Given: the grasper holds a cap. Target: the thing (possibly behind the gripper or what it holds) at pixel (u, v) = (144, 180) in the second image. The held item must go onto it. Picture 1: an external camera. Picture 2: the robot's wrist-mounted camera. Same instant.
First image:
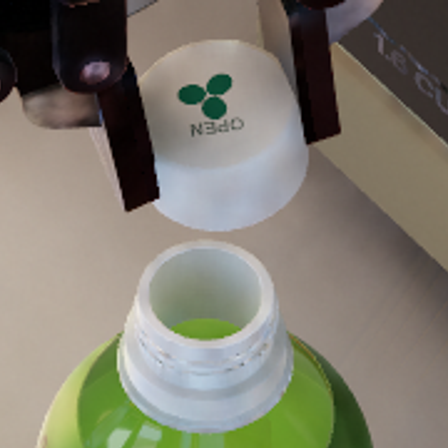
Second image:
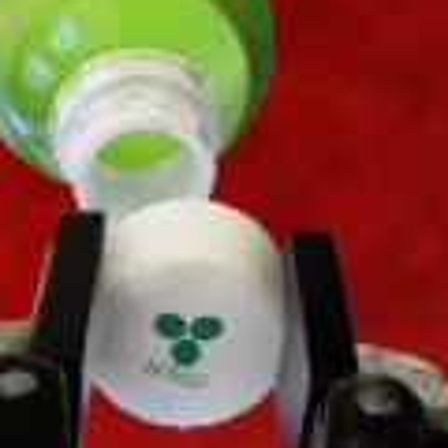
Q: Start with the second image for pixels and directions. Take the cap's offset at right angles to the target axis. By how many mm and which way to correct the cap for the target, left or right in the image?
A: 4 mm left

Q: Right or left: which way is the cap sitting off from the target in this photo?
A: right

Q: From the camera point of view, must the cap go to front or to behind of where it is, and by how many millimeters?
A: To behind, 1 mm

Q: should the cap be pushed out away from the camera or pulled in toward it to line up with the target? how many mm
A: pushed out away from the camera, 1 mm

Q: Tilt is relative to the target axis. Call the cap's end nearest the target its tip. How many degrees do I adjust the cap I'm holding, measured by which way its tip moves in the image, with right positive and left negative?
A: -7°

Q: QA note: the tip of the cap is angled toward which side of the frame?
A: Right
